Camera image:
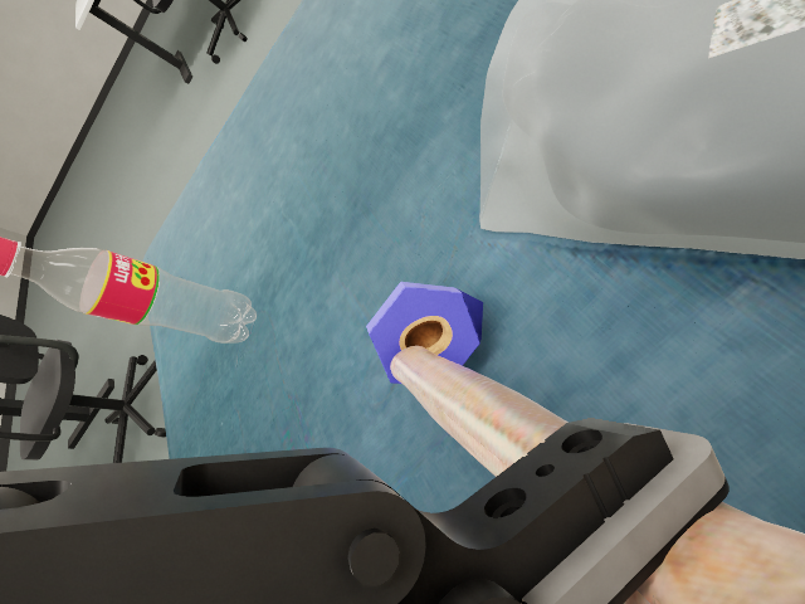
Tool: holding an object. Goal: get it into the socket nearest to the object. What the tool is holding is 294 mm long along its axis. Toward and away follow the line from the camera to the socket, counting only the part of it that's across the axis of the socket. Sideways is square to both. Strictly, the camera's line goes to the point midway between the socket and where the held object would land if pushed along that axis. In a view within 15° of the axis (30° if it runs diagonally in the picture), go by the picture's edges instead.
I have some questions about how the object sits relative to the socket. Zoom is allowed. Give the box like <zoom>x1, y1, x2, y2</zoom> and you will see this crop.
<zoom>340, 320, 510, 490</zoom>
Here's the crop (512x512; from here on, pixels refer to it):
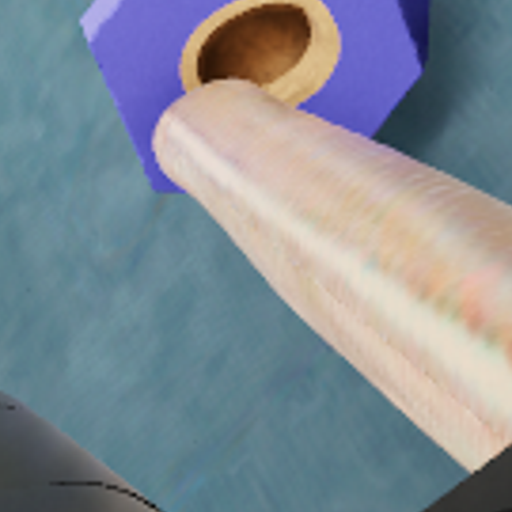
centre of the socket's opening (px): (260, 57)
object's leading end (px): (214, 132)
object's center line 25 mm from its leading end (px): (236, 149)
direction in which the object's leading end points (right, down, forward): [-0.16, 0.00, 0.99]
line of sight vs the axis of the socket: 22 deg
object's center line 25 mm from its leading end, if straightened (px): (238, 178)
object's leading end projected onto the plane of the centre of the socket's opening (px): (211, 125)
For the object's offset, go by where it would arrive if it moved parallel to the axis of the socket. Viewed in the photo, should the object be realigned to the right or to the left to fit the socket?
Right
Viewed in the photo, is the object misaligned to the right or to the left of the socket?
Left
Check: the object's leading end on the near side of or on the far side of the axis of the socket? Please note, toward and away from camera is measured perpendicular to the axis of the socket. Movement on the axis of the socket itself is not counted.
far side
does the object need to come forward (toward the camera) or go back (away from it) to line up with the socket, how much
forward, 7.6 mm
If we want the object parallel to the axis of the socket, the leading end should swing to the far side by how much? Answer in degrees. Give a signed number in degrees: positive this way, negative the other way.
-12
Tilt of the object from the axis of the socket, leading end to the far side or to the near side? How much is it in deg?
12 deg to the far side
